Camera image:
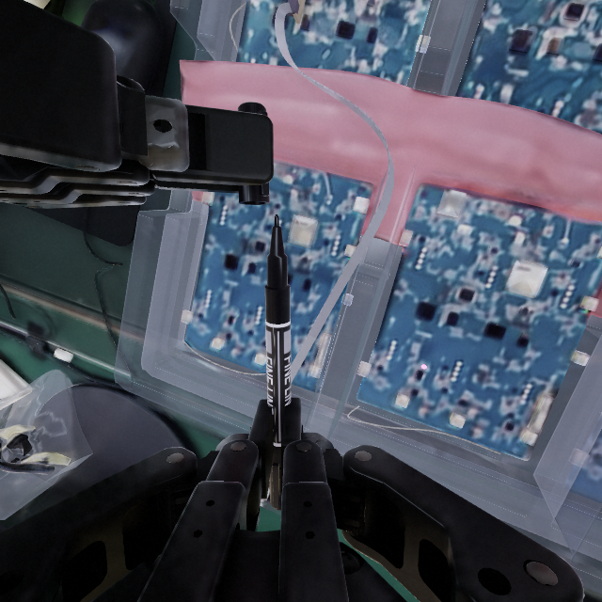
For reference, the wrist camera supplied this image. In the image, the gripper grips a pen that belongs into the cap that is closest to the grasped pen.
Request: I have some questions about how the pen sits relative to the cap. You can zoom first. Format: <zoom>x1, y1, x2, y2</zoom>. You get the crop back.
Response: <zoom>220, 160, 360, 300</zoom>
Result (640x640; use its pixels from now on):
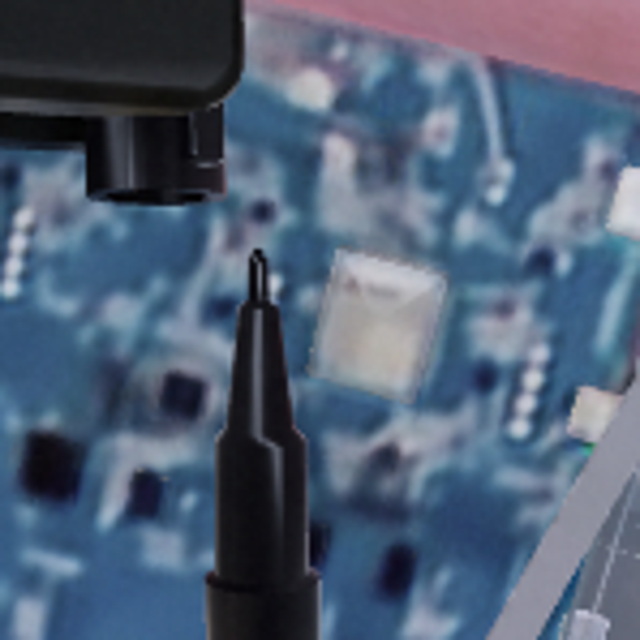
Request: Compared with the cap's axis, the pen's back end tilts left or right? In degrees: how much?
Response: Right, 1°
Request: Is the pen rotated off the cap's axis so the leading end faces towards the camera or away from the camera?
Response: Towards
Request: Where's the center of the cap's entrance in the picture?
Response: [157, 196]
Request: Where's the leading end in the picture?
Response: [257, 248]
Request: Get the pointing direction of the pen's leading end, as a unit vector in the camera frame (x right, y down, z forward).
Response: [0.01, -0.94, -0.33]
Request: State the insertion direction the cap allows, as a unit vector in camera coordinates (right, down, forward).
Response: [0.01, -0.99, -0.14]
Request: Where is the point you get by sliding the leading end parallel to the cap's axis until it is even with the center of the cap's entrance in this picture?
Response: [257, 193]
